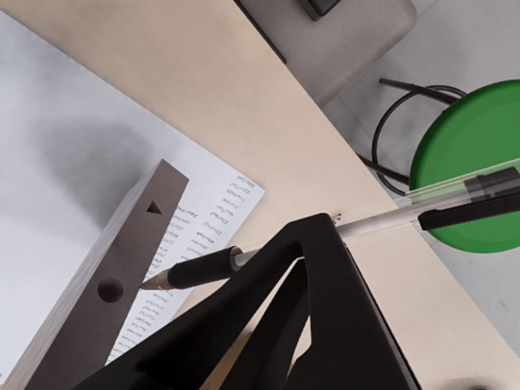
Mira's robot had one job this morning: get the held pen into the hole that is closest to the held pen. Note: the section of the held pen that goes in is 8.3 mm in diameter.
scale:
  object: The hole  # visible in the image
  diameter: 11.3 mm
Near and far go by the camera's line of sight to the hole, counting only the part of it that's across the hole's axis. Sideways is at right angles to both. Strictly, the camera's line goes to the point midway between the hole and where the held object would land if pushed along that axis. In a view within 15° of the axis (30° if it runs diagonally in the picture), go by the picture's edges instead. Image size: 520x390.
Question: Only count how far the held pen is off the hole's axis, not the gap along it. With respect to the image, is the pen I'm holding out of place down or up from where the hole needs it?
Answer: down
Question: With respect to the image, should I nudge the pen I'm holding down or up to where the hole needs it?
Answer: up
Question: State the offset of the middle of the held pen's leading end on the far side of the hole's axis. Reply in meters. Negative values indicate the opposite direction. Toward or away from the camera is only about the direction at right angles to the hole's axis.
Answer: 0.0047
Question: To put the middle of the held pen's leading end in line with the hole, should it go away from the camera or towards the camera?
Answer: towards
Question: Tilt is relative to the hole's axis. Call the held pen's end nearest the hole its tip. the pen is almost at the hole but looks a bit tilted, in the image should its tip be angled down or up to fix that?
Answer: its tip should be angled down.
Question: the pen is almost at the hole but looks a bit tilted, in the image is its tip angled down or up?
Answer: its tip is angled up.
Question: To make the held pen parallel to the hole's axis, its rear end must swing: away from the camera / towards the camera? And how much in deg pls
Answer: towards, 3°
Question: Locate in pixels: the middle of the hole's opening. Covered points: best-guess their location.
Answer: [110, 290]
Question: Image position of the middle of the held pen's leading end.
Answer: [138, 287]
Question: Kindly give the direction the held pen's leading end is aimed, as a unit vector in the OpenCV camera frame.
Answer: [-0.83, 0.31, 0.47]
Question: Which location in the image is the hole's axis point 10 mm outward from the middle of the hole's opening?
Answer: [122, 281]
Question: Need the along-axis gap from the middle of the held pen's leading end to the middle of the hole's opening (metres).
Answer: 0.0100 m
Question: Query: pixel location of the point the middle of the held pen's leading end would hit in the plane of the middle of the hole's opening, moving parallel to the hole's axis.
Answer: [127, 295]
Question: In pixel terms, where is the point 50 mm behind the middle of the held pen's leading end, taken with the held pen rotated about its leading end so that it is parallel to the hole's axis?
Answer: [211, 238]
